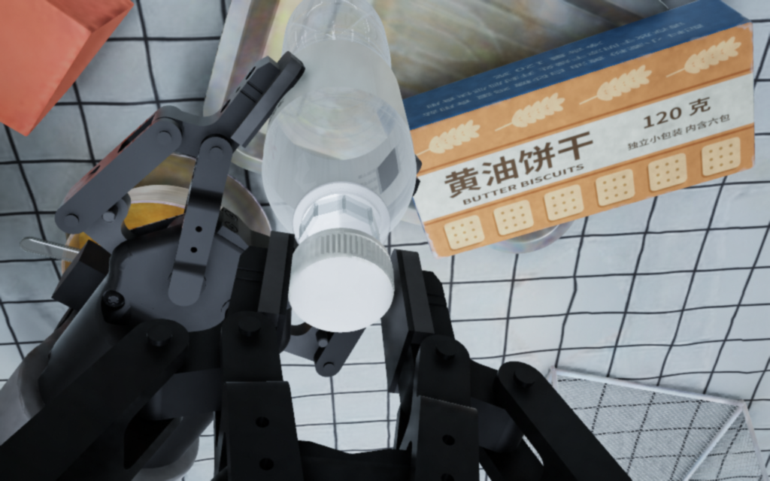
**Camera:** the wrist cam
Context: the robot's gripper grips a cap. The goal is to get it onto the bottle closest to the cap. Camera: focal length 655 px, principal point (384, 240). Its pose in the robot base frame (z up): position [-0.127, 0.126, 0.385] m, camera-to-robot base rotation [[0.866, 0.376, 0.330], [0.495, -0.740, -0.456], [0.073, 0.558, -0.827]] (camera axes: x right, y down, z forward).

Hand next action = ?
Tilt the cap's back end 3 degrees to the near side, pivoting on its leading end. Shift the cap 2 mm to the near side. Then push it straight on.
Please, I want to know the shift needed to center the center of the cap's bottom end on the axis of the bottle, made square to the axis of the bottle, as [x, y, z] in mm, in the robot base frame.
[-0.9, 1.3, 0.0]
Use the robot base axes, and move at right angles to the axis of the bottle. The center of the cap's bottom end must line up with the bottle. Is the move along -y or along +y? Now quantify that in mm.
1 mm +y
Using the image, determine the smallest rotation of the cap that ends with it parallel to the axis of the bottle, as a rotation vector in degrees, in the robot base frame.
[-3, -1, 0]
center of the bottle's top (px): (339, 244)
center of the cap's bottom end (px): (340, 268)
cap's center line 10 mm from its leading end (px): (341, 291)
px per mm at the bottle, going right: 3.4
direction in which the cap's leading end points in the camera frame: [-0.06, -0.60, 0.80]
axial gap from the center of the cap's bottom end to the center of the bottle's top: 10 mm
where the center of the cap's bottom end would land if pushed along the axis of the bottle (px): (340, 248)
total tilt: 3 degrees
